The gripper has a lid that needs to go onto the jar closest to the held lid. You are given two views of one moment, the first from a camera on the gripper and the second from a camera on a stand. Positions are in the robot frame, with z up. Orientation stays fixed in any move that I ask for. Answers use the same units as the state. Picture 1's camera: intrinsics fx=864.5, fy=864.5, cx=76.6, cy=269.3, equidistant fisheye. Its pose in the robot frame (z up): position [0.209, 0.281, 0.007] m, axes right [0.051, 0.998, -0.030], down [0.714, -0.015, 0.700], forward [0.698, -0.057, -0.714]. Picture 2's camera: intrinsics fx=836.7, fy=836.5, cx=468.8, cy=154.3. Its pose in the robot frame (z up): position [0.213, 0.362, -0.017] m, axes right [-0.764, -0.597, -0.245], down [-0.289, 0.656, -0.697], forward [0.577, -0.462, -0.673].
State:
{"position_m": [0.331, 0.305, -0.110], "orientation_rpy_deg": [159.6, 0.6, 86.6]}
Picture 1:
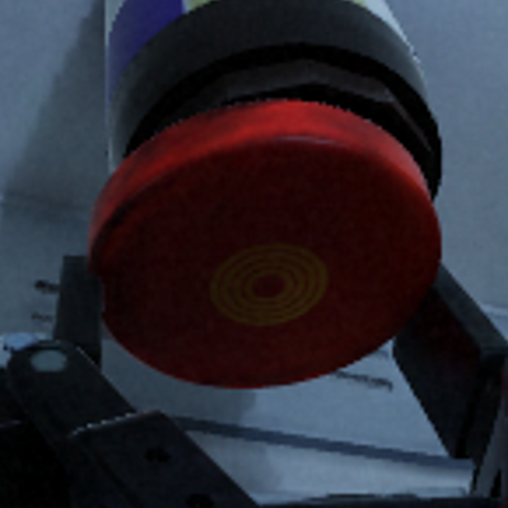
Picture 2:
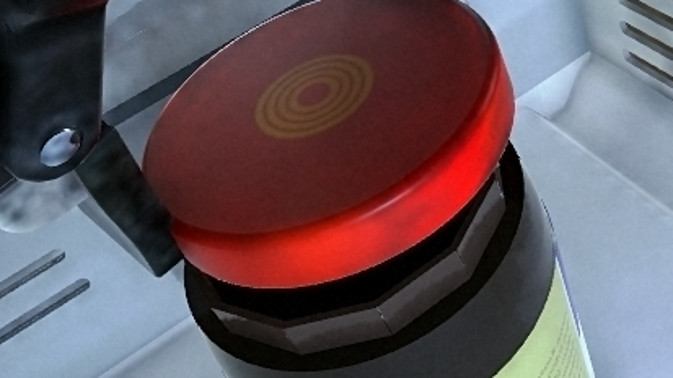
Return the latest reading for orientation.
[159.6, 0.6, 86.6]
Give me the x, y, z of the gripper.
[0.331, 0.305, -0.110]
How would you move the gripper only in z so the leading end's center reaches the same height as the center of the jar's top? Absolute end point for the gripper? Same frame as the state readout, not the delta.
[0.331, 0.305, -0.114]
